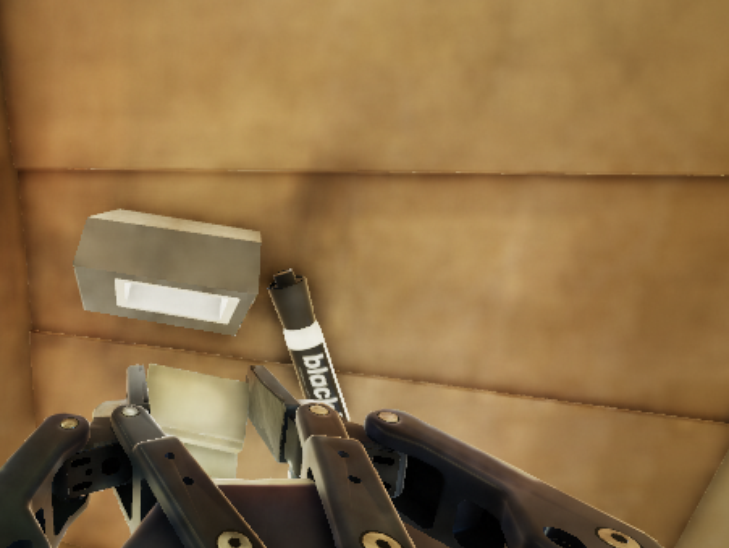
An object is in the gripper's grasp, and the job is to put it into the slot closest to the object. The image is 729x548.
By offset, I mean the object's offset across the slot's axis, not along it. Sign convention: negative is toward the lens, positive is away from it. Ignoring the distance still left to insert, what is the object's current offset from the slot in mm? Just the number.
13.9
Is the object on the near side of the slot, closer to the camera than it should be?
No
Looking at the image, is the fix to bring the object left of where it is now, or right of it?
The fix is to bring it left.
